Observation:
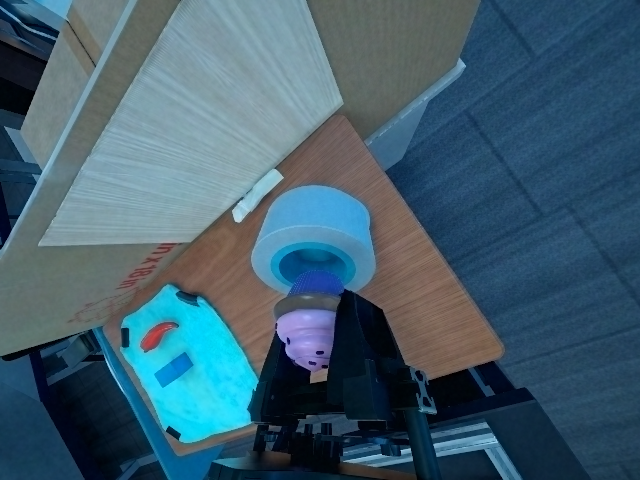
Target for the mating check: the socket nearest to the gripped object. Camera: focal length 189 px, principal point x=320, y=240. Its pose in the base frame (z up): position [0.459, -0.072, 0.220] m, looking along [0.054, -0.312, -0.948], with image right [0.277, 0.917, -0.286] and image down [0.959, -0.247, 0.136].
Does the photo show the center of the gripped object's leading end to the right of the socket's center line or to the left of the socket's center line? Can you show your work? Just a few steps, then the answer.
Leading end at x=318, y=282, socket at x=313, y=271
Gap along the axis ≈ 16.1 mm
Pushed straight in, it lands at x=320, y=263
Its miss has a component of 6.3 px to the right
Scale that way ≈ 1.32 px/mm
Offset = 6.3 / 1.32 = 4.8 mm
=> right
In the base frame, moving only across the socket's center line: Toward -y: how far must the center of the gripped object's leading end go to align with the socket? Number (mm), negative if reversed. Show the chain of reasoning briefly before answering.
Move to the right ≈ -4.8 mm, along [0.34, 0.90, -0.28]
Move further from the camera ≈ 10.6 mm, along [0.69, -0.45, -0.57]
y: -4.8 × 0.9 + 10.6 × -0.45 = -9.1 mm
=> 9.1
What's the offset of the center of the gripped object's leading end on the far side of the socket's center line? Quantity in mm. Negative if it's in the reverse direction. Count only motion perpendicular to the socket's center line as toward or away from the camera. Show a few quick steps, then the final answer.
Leading end at x=318, y=282, socket at x=313, y=271
Gap along the axis ≈ 16.1 mm
Pushed straight in, it lands at x=320, y=263
Its miss has a component of 8.3 px nearer to the camera
Scale that way ≈ 0.79 px/mm
Offset = 8.3 / 0.79 = 10.5 mm
=> -10.5
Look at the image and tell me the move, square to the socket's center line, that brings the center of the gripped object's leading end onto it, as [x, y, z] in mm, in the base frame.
[5.7, -9.0, -4.7]
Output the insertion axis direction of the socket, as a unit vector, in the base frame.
[-0.64, 0.00, -0.77]
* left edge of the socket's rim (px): x=278, y=268
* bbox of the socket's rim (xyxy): [279, 248, 347, 288]
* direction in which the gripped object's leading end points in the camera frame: [0.04, -0.70, 0.71]
